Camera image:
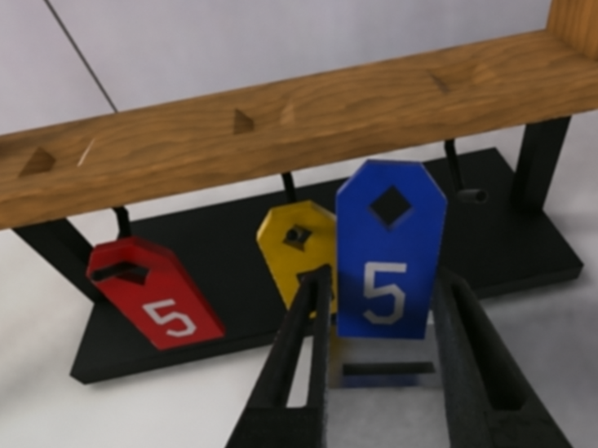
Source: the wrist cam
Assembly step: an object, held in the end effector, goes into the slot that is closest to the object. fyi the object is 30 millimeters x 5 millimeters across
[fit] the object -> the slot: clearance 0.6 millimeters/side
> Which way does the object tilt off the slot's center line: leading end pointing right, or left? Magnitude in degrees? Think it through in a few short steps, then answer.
Leading end at [380, 334]
50 mm back along its center line: [391, 192]
If it were straight, that would be at [389, 188]
The difference has a component of 2.8 px right
At about 3.61 px/mm, that's 2.8 / 3.61 = 0.8 mm
Its tail end leans asin(0.8 / 50) = 1° that way, so its leading end points left
Final answer: Left, 1°
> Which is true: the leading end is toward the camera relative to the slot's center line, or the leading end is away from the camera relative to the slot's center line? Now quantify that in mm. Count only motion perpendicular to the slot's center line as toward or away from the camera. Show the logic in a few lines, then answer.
Leading end at [380, 334], slot at [388, 368]
Gap along the axis ≈ 7.5 mm
Pushed straight in, it lands at [379, 351]
Its miss has a component of 16.1 px away from the camera
Scale that way ≈ 1.81 px/mm
Offset = 16.1 / 1.81 = 8.9 mm
Final answer: Away, 8.9 mm
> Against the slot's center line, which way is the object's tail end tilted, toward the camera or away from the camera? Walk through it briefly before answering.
If it were straight, the object would be seen about 55° from end-on
It's seen about 51° from end-on
Its tail end leans 55 - 51 = 4° toward the camera, so its leading end points away from the camera
Final answer: Toward
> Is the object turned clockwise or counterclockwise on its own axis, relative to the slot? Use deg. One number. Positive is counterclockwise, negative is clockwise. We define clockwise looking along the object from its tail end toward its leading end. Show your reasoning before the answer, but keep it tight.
Across its leading end, its midline runs from [337, 332] to [423, 335]
Matched to the slot, that would run from [337, 334] to [423, 333]
So it's rolled about 5° clockwise
Final answer: -5
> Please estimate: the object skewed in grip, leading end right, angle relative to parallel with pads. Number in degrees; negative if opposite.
0
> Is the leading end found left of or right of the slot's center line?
Left
